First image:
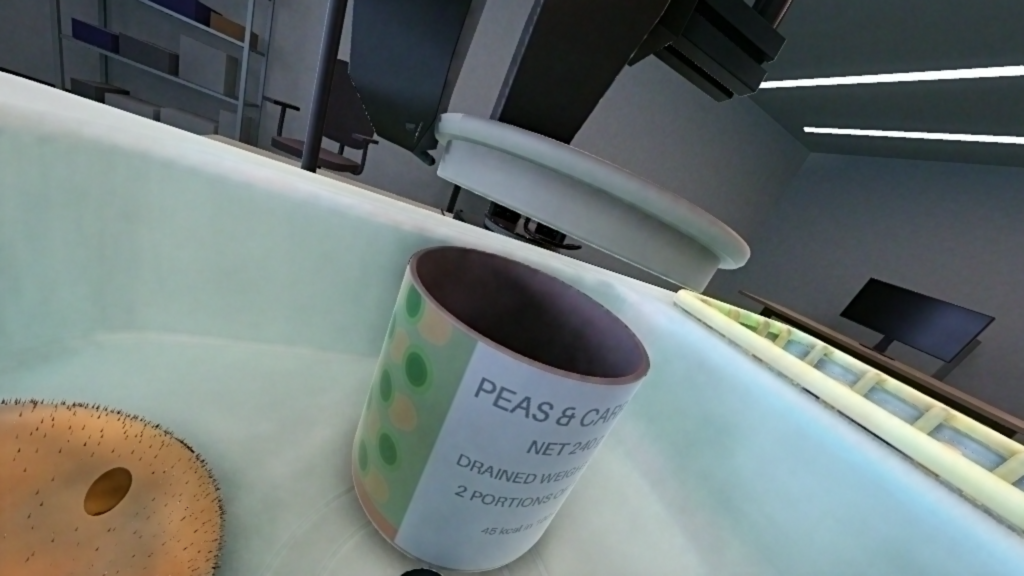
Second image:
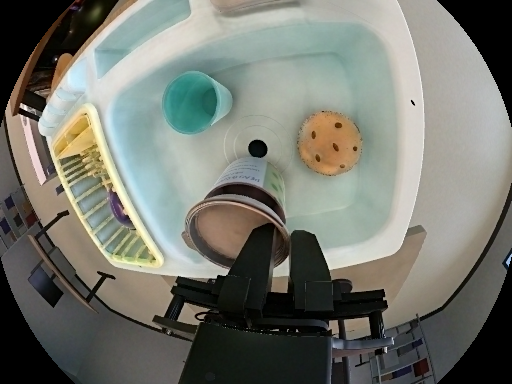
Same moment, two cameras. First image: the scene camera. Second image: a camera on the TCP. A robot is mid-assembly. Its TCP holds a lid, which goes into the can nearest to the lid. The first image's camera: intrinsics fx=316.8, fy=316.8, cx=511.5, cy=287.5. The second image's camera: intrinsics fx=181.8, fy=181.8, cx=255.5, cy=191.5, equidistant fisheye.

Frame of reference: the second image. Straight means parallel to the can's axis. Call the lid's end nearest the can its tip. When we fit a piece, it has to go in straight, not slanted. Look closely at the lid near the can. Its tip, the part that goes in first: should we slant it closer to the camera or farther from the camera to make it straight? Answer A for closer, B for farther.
B
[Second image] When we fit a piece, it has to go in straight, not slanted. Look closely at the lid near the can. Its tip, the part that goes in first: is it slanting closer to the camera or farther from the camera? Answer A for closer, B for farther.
A
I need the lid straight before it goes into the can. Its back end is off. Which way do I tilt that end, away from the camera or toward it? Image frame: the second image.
Toward the camera.
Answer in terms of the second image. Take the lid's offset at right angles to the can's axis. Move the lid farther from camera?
Yes
